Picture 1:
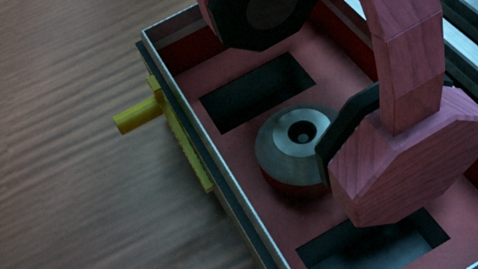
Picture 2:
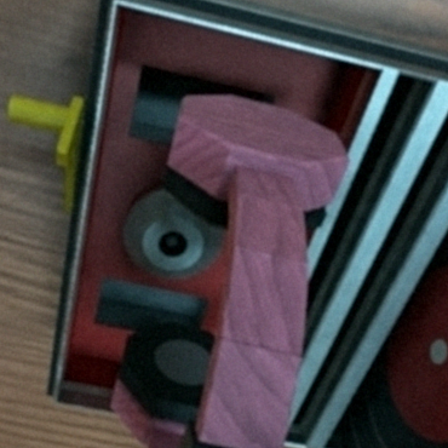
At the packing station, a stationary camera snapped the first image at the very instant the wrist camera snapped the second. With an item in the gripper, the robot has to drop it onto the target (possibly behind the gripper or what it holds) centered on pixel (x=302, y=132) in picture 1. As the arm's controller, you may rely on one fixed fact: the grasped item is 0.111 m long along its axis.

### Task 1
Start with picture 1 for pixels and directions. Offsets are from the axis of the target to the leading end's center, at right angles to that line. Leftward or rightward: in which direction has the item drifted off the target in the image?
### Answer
Rightward
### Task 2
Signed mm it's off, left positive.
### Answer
-10 mm
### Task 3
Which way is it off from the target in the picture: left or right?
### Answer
Right
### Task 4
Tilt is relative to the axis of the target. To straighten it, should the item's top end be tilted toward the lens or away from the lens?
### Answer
Away from the lens, 3 degrees.
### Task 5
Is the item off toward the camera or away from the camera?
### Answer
away from the camera
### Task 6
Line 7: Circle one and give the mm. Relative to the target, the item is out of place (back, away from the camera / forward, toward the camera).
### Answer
Back, away from the camera, 9 mm
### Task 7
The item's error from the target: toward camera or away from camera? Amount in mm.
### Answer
Away from camera, 9 mm.
